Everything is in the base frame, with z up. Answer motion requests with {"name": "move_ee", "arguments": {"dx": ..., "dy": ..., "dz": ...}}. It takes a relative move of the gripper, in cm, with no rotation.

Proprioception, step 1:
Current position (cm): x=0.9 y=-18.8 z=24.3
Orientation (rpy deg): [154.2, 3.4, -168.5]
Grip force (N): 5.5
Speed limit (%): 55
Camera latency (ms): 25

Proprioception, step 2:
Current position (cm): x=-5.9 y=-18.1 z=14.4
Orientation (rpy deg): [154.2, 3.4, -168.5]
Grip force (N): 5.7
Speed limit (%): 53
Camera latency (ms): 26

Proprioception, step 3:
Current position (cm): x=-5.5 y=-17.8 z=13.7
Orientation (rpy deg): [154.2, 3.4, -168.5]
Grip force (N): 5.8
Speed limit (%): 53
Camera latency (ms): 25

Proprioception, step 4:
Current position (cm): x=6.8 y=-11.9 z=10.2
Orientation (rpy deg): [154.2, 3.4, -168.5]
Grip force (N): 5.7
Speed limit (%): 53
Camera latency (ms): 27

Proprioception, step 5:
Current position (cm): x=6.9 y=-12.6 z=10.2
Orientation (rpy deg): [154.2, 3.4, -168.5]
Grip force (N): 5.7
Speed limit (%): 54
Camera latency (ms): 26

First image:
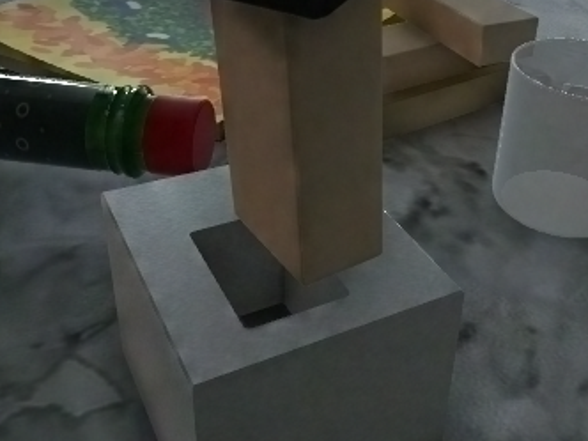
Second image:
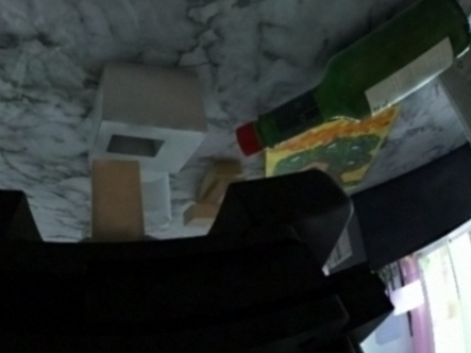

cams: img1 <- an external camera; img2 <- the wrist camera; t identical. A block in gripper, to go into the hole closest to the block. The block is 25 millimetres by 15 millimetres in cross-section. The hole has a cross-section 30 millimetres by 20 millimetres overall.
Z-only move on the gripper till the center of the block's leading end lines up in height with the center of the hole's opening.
{"name": "move_ee", "arguments": {"dx": 0.0, "dy": 0.0, "dz": -1.3}}
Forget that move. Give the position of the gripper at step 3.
x=-5.5 y=-17.8 z=13.7
